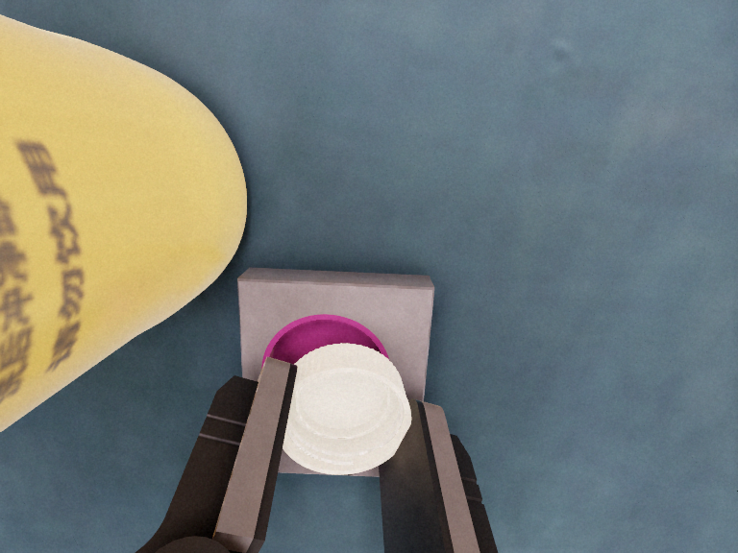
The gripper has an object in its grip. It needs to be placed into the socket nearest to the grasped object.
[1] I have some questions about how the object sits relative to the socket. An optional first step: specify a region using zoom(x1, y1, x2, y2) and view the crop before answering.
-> zoom(190, 233, 510, 553)
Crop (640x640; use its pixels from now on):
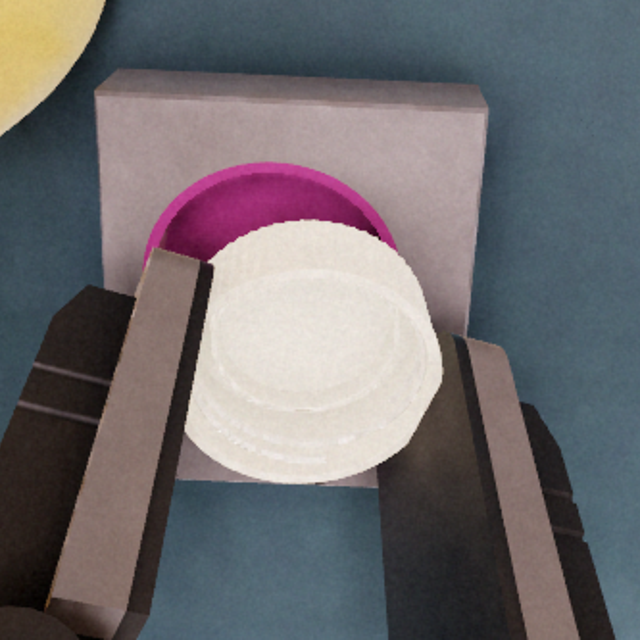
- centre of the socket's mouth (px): (272, 282)
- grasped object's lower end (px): (305, 318)
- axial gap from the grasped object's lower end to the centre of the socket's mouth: 7.3 mm
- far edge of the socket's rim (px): (257, 382)
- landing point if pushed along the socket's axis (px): (309, 287)
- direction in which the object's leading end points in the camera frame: [-0.08, -0.39, 0.92]
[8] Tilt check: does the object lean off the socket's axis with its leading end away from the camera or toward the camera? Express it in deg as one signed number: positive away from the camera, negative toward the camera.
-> -5
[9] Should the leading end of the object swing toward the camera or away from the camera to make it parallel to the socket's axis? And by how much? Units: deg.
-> away, 5 degrees
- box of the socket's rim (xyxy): [154, 172, 391, 383]
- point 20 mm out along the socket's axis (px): (252, 381)
